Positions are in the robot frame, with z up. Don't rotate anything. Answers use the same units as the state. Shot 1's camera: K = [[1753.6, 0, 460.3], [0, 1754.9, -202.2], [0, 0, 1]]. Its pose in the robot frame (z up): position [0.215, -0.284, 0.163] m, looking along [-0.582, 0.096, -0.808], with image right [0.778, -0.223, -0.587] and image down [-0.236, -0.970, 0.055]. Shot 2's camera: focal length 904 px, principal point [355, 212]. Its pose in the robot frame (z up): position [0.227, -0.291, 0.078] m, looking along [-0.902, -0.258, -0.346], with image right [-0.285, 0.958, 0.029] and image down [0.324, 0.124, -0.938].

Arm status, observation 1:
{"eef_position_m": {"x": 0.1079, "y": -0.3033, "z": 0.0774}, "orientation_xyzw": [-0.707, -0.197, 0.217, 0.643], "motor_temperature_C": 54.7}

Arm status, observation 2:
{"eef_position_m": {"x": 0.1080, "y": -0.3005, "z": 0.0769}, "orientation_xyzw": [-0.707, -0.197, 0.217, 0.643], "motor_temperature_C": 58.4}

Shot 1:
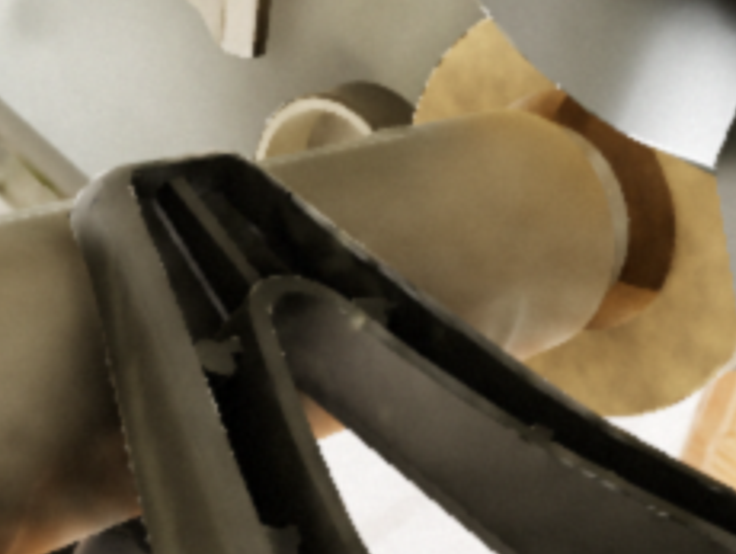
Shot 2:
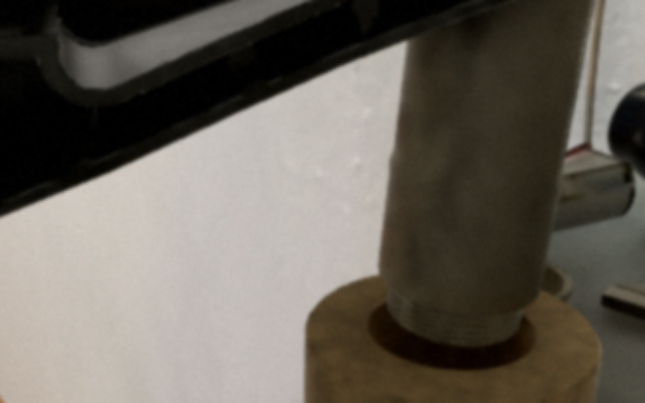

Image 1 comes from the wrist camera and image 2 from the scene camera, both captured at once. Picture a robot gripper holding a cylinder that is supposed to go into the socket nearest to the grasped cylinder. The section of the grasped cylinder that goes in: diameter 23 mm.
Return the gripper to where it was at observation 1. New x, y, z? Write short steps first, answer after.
Now at {"x": 0.1080, "y": -0.3005, "z": 0.0769}
Move by {"x": -0.0001, "y": -0.0028, "z": 0.0005}
x: 0.1080 - 0.0001 = 0.1079
y: -0.3005 - 0.0028 = -0.3033
z: 0.0769 + 0.0005 = 0.0774
Final answer: {"x": 0.1079, "y": -0.3033, "z": 0.0774}

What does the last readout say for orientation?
[-0.707, -0.197, 0.217, 0.643]
